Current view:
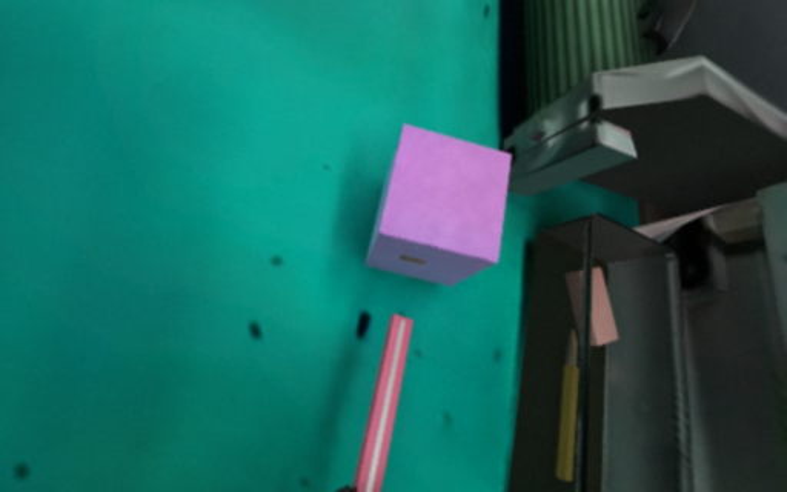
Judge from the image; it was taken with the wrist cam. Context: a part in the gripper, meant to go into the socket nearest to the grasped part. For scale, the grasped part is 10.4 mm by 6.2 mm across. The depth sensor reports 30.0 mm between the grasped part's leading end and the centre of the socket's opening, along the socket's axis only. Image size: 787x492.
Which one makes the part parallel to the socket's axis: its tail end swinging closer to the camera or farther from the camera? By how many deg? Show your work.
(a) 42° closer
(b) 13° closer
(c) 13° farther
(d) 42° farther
If it were straight, the part would be seen about 83° from end-on
It's seen about 70° from end-on
Its tail end leans 83 - 70 = 13° closer to the camera, so its leading end points farther from the camera
Final answer: c
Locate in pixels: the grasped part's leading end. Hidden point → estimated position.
(401, 318)
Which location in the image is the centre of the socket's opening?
(412, 259)
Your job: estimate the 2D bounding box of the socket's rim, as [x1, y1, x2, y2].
[400, 255, 424, 264]
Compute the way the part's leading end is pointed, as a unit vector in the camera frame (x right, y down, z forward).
[0.20, -0.84, 0.51]
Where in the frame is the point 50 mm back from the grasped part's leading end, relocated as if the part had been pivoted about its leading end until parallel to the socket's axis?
(380, 428)
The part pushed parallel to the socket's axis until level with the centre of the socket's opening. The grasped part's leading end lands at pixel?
(413, 259)
